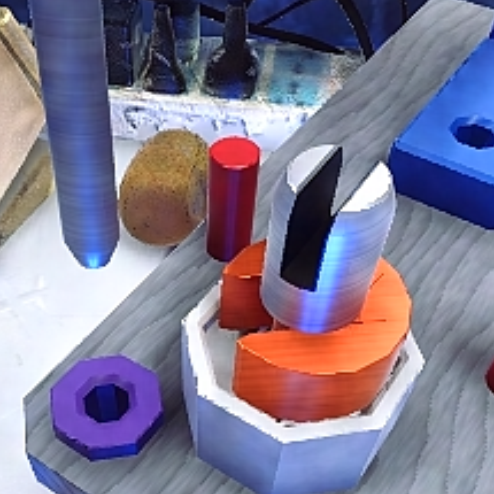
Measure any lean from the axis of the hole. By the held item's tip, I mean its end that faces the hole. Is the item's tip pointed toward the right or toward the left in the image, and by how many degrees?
Toward the left, 2°

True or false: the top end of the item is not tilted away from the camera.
False

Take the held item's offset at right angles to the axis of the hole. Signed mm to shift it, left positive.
1.7 mm
